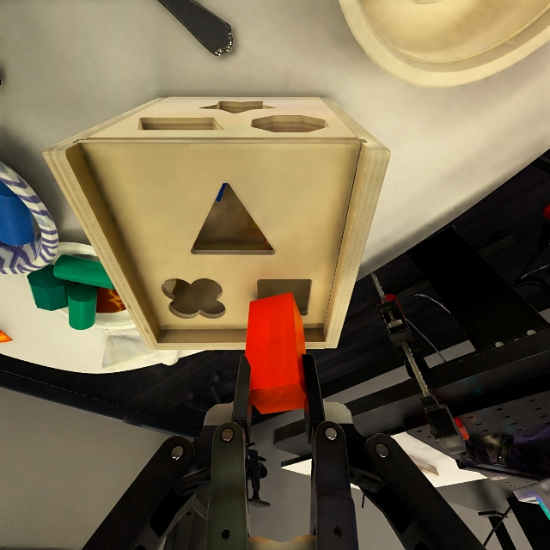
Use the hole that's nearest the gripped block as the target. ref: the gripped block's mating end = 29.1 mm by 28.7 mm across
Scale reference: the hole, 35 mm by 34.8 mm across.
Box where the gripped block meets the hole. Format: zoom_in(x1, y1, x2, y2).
zoom_in(190, 240, 410, 460)
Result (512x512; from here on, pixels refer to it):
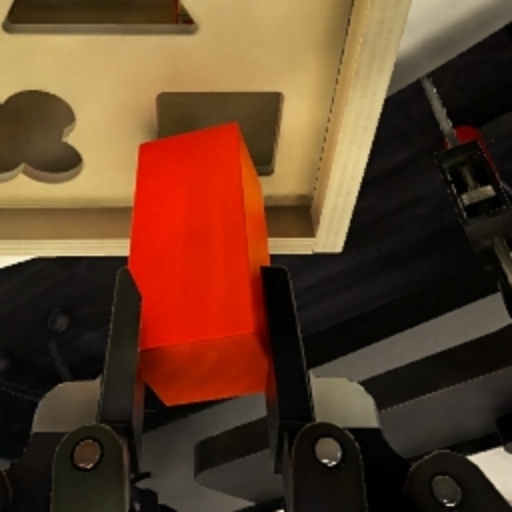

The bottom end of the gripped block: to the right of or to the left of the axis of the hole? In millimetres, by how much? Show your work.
Leading end at (202, 164), hole at (218, 136)
Gap along the axis ≈ 4.3 mm
Pushed straight in, it lands at (201, 153)
Its miss has a component of 17.5 px to the left
Scale that way ≈ 3.41 px/mm
Offset = 17.5 / 3.41 = 5.1 mm
So: 5.1 mm left

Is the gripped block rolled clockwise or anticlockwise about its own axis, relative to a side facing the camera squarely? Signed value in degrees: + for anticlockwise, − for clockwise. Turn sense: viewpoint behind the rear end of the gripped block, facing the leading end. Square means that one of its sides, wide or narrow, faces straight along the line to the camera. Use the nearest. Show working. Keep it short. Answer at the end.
Across its leading end, its midline runs from (155, 174) to (249, 153)
Square to the camera, that would run from (152, 165) to (251, 163)
So it's rolled about 16° anticlockwise
So: 16

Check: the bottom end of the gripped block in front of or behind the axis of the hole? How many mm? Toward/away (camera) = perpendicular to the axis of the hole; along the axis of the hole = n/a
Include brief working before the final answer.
Leading end at (202, 164), hole at (218, 136)
Gap along the axis ≈ 4.3 mm
Pushed straight in, it lands at (201, 153)
Its miss has a component of 15.7 px away from the viewer
Scale that way ≈ 2.34 px/mm
Offset = 15.7 / 2.34 = 6.7 mm
So: 6.7 mm behind

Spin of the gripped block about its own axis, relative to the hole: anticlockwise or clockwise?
Anticlockwise

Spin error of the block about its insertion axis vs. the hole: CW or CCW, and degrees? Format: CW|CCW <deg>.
CCW 18
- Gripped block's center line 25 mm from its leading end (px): (204, 236)
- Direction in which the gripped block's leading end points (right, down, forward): [-0.02, -0.65, 0.76]
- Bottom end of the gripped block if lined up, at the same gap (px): (219, 148)
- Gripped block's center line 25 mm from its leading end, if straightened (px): (203, 237)
